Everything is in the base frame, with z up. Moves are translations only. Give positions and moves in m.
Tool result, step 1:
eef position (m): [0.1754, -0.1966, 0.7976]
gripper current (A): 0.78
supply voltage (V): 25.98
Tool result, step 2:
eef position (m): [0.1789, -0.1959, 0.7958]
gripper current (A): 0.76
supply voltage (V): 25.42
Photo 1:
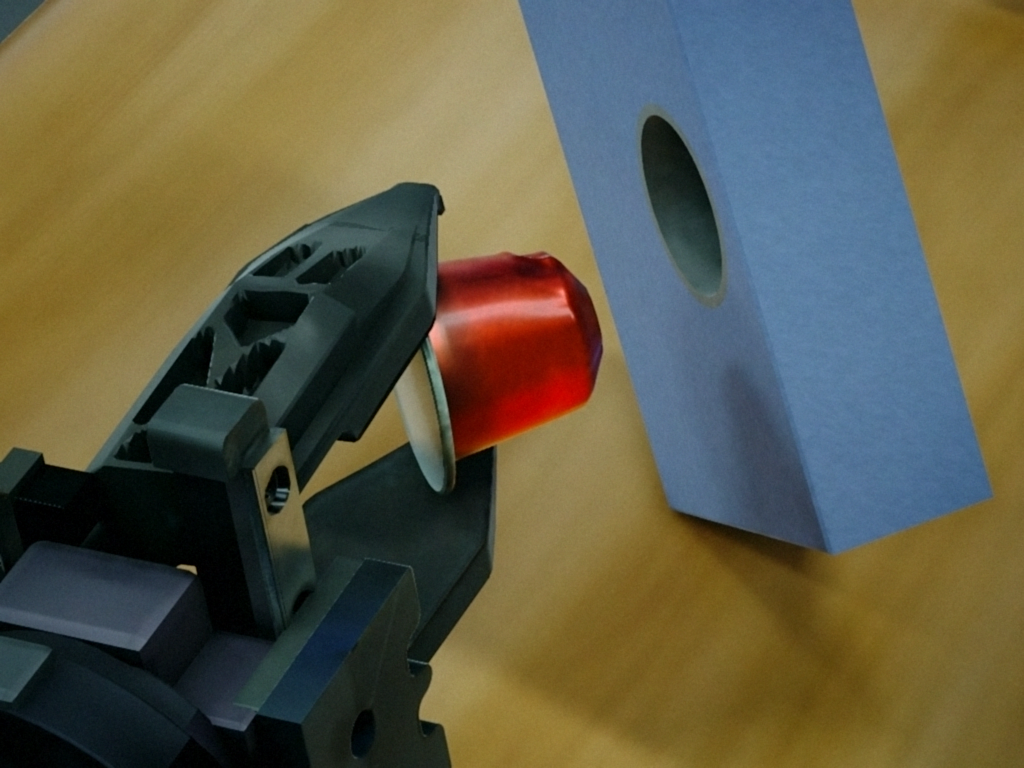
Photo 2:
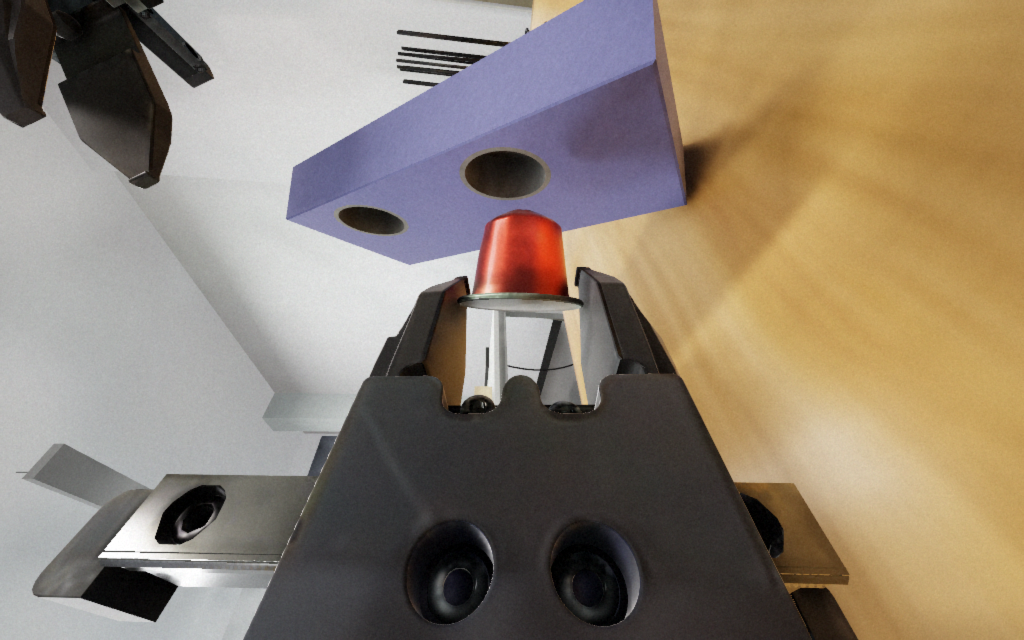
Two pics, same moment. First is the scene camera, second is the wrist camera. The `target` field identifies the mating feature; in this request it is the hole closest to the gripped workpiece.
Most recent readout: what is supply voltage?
25.42 V
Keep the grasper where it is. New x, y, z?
[0.1789, -0.1959, 0.7958]
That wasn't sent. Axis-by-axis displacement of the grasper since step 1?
[0.0035, 0.0007, -0.0018]
